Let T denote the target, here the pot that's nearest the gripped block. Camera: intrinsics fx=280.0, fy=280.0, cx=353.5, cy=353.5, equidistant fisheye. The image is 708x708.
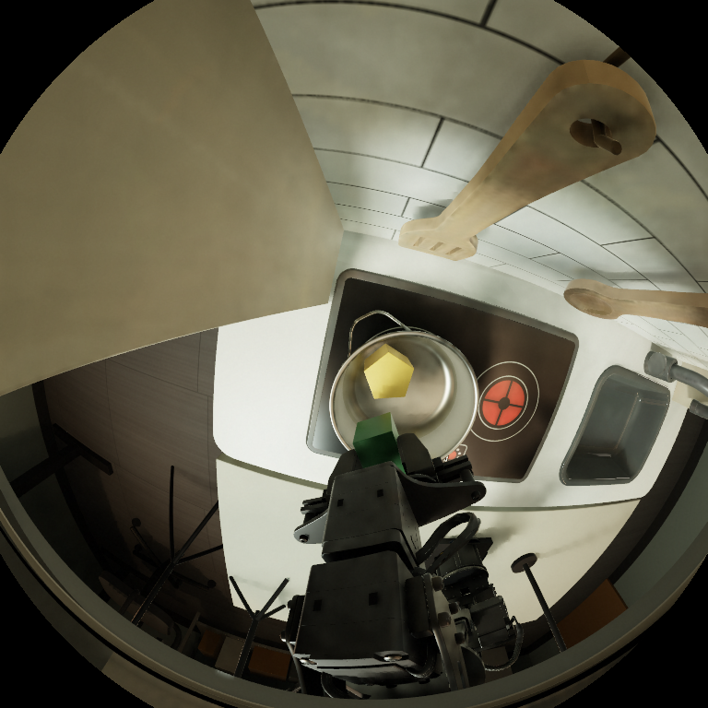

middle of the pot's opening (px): (406, 408)
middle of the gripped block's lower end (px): (382, 439)
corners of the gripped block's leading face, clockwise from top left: (357, 422), (390, 411), (406, 455), (374, 465)
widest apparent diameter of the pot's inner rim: 144 px
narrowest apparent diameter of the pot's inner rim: 131 px
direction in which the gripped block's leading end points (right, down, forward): [0.09, -0.13, 0.99]
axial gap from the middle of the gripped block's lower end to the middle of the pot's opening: 13.3 mm
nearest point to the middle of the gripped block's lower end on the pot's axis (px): (408, 415)
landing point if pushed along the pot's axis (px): (381, 431)

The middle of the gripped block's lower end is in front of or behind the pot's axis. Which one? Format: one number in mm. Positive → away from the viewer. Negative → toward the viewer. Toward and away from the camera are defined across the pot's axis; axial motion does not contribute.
15.9

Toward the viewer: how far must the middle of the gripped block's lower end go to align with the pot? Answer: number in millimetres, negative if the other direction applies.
15.9

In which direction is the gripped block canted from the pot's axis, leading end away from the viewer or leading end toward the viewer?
away

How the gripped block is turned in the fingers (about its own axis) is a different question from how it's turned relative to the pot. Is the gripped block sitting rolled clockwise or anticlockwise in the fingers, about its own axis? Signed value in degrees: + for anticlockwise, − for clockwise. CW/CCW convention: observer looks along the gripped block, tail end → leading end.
0
